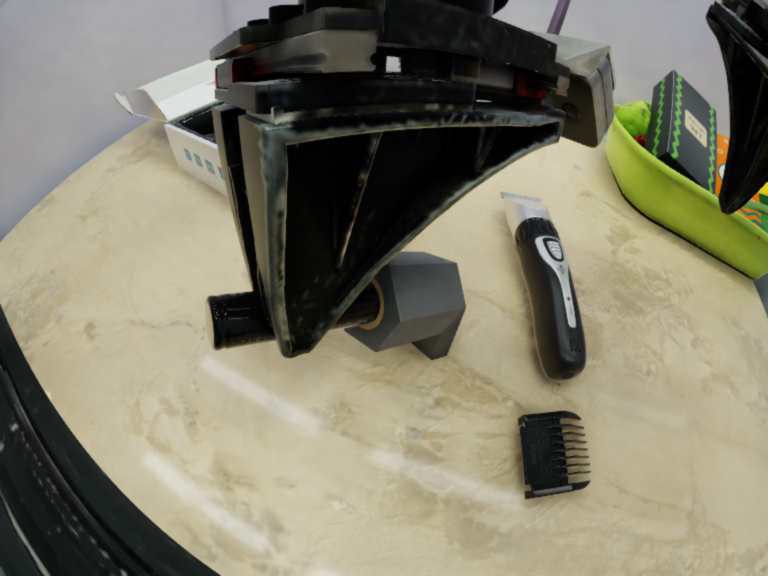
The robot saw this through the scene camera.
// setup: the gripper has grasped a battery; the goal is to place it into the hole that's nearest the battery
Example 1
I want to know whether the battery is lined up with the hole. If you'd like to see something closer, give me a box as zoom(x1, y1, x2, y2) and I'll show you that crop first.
zoom(180, 190, 430, 440)
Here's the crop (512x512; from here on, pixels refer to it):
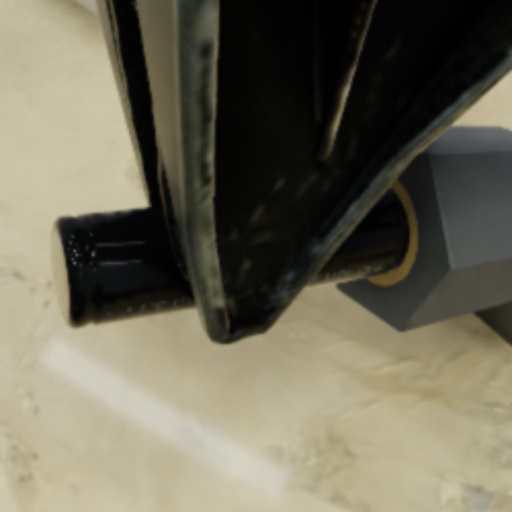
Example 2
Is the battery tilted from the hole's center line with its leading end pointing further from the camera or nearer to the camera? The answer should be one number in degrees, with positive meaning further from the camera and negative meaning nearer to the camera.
-3
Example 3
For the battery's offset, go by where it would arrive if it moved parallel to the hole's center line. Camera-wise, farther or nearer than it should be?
Nearer
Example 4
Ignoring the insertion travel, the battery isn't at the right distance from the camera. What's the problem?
It's too close to the camera.
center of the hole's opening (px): (378, 228)
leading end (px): (386, 228)
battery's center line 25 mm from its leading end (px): (280, 242)
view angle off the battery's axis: 53°
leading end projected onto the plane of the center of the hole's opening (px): (397, 227)
